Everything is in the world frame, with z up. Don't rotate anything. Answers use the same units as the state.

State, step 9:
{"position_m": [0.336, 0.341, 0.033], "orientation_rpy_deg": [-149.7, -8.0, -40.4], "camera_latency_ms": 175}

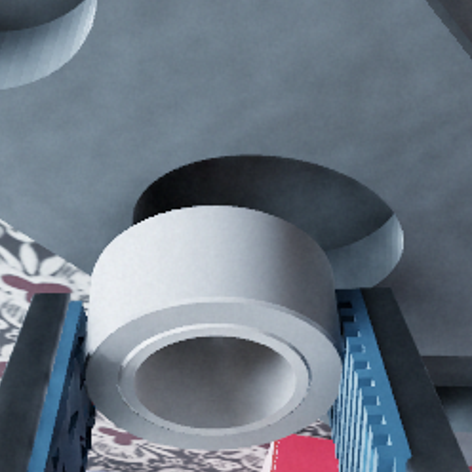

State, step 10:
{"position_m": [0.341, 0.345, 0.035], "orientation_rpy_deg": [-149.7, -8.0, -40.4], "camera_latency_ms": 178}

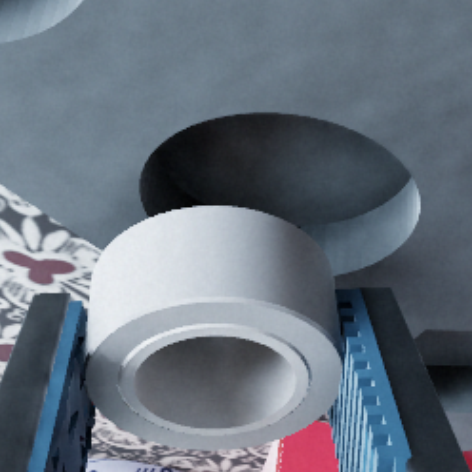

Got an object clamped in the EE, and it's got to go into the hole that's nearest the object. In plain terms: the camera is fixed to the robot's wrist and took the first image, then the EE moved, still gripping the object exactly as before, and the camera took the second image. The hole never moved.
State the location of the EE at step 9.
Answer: [0.336, 0.341, 0.033]
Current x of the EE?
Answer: 0.341 m
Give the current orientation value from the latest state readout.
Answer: [-149.7, -8.0, -40.4]
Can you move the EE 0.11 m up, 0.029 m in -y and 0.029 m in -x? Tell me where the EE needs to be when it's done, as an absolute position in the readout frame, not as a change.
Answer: [0.312, 0.316, 0.145]
